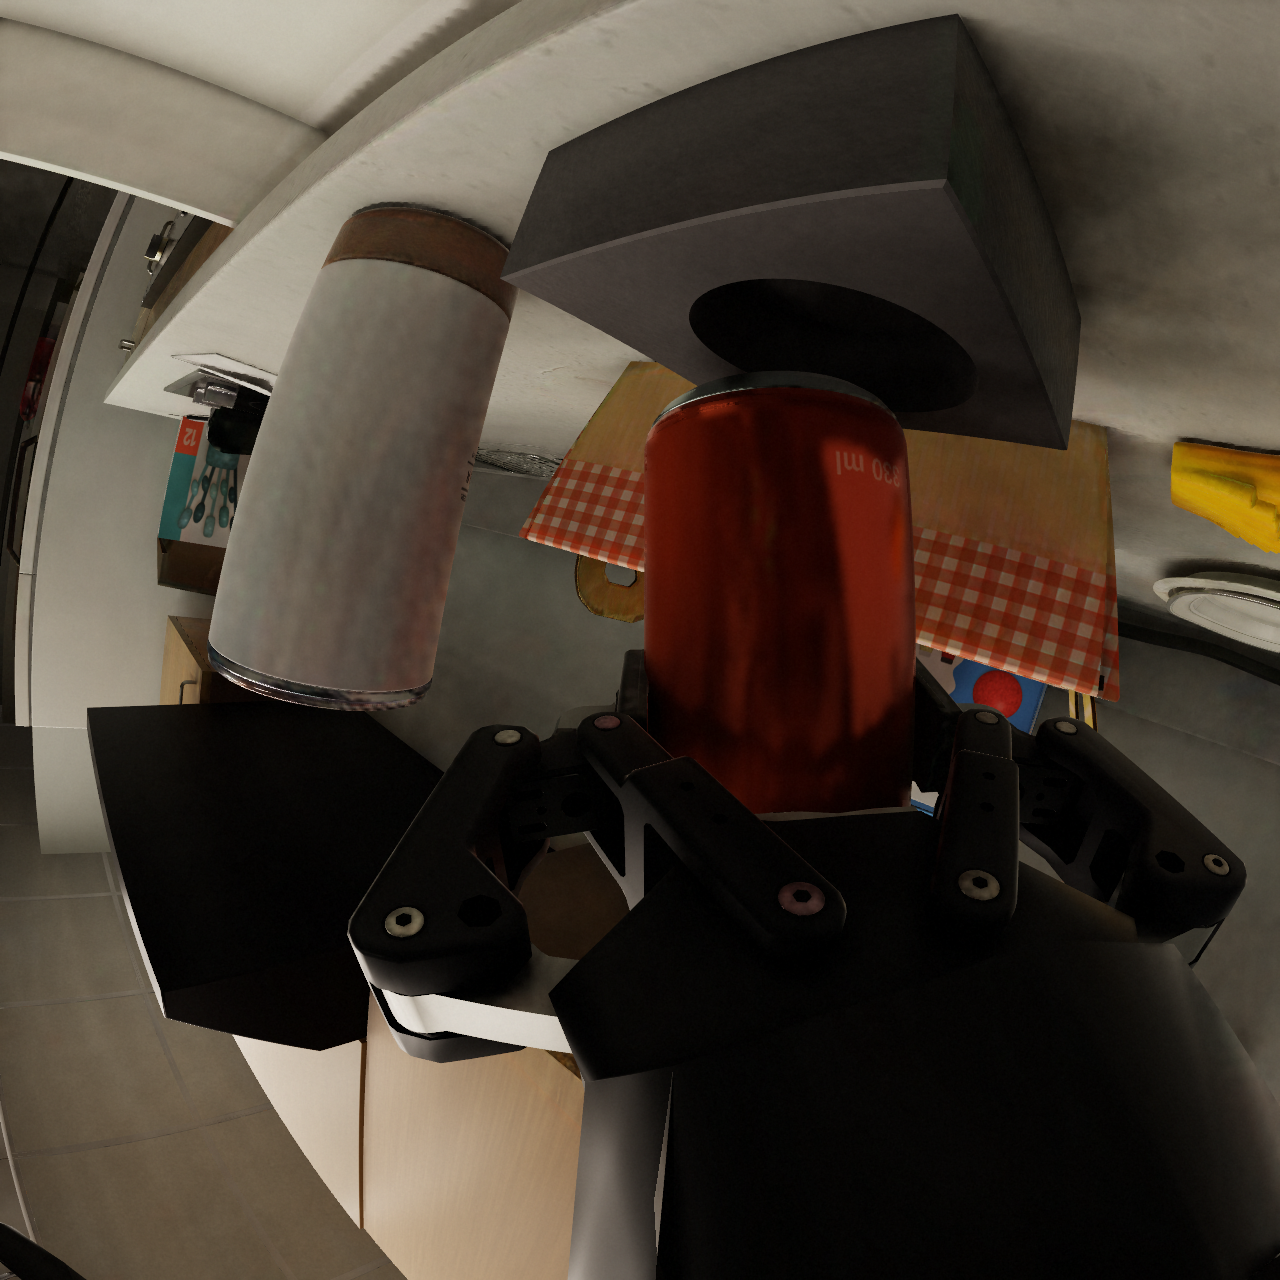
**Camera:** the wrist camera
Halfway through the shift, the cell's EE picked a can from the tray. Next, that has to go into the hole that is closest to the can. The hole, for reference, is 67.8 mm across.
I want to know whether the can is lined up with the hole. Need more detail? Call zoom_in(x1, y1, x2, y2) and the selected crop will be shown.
zoom_in(420, 200, 1160, 940)
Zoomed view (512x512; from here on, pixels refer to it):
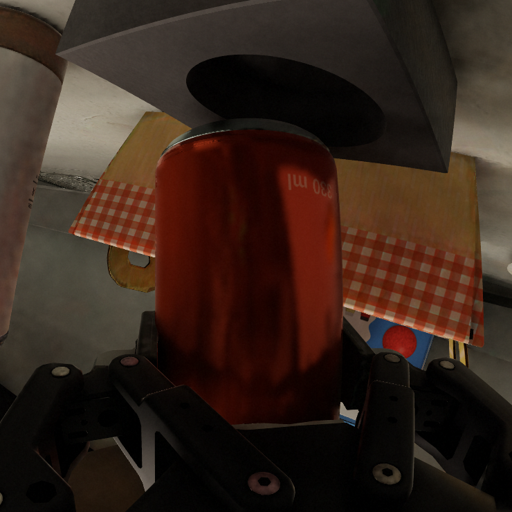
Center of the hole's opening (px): [285, 107]
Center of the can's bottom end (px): [244, 146]
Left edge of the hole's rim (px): [186, 84]
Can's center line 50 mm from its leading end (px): [249, 280]
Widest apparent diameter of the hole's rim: 206 px
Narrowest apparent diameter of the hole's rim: 79 px
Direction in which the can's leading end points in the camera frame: [0.00, -1.00, 0.02]
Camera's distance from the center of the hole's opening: 15.3 cm
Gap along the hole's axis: 11 mm
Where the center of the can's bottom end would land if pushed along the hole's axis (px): [251, 118]
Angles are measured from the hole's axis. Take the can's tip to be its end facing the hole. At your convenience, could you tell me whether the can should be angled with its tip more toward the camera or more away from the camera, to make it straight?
Toward
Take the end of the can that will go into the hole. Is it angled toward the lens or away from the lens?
Away from the lens
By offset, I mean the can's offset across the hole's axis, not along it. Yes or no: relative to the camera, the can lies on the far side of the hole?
Yes
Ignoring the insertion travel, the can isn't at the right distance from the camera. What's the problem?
It's too far from the camera.
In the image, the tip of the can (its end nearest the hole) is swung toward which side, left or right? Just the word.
left
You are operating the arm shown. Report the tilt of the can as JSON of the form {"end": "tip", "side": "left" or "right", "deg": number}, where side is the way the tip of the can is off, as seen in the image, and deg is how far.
{"end": "tip", "side": "left", "deg": 16}
